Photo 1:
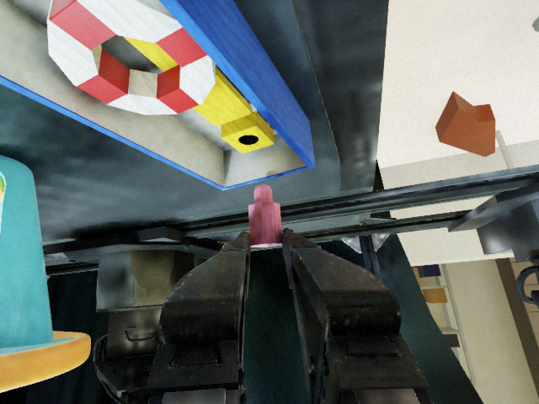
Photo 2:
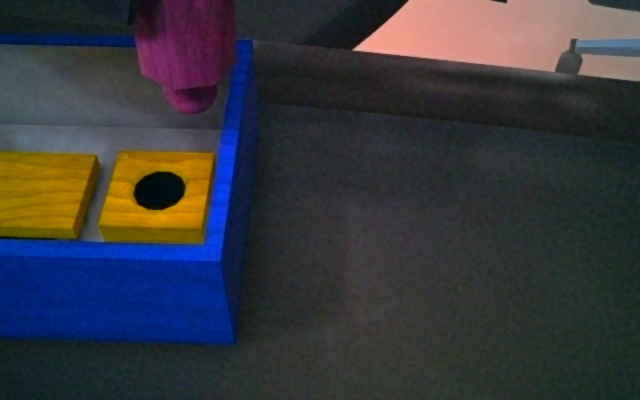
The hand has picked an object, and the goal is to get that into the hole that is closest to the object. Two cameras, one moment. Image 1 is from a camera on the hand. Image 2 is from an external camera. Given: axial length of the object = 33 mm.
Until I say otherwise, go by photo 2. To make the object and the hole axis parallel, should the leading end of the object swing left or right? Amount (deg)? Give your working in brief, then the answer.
Leading end at (192, 100)
20 mm back along its center line: (182, 16)
If it were straight, that would be at (177, 14)
The difference has a component of 4.6 px right
At about 5.86 px/mm, that's 4.6 / 5.86 = 0.8 mm
Its back end leans asin(0.8 / 20) = 2° that way, so its leading end points left
Answer: right, 2 degrees
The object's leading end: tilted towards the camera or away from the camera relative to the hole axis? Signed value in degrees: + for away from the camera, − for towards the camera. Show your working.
If it were straight, the object would be seen about 49° from end-on
It's seen about 46° from end-on
Its back end leans 49 - 46 = 3° towards the camera, so its leading end points away from the camera
Answer: 3
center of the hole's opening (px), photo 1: (248, 141)
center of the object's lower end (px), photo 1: (262, 186)
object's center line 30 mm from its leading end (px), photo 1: (265, 240)
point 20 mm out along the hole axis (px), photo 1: (250, 174)
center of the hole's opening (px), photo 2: (158, 187)
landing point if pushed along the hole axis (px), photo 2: (206, 183)
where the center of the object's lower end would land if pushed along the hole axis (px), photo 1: (259, 148)
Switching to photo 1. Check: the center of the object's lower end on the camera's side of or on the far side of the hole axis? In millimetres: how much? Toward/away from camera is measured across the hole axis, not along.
far side, 8.6 mm
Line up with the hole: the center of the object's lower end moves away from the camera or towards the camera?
towards
